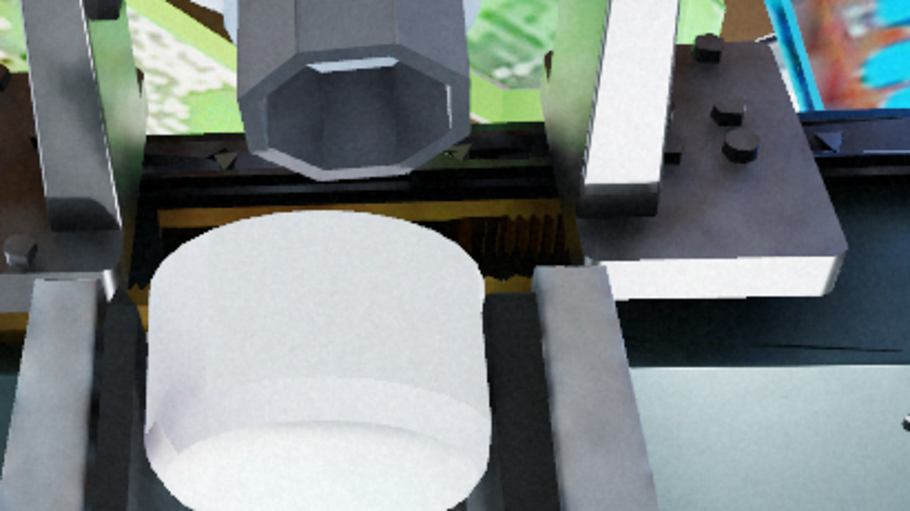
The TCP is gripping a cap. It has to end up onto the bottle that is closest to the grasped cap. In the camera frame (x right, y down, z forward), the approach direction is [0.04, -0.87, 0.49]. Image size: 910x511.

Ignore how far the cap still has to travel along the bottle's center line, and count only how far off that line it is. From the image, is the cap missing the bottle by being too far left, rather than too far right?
Yes
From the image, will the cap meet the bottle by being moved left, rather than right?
No
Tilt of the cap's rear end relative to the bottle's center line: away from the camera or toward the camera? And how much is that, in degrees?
Toward, 0.5°
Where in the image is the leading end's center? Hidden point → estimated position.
(314, 298)
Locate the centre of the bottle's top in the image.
(354, 117)
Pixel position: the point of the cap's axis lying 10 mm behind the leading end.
(318, 437)
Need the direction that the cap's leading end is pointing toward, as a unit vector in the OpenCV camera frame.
[0.04, -0.87, 0.50]
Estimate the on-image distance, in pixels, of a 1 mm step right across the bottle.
14.3
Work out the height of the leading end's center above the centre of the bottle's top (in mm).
14.3 mm
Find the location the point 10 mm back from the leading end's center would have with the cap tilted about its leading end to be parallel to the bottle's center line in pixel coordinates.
(317, 438)
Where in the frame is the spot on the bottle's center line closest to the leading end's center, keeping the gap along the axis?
(361, 294)
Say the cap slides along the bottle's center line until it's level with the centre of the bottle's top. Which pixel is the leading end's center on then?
(310, 122)
